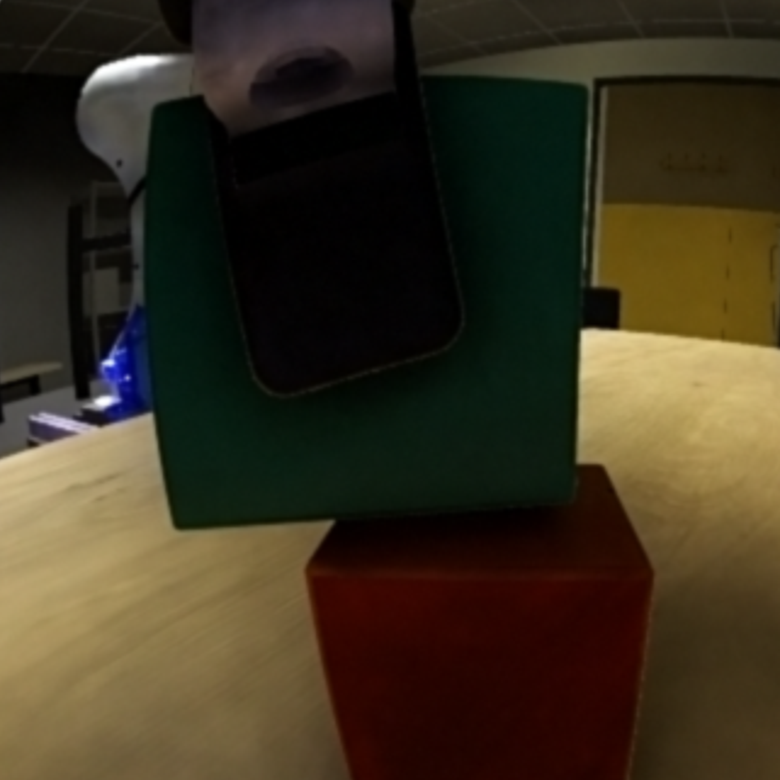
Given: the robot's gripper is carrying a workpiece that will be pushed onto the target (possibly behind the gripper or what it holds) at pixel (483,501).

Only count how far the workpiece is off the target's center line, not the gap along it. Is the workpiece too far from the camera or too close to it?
Too far from the camera, by 15.1 mm.

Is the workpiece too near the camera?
No

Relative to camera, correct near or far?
Near

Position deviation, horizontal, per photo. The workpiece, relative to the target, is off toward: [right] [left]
Left

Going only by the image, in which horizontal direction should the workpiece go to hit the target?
Rightward
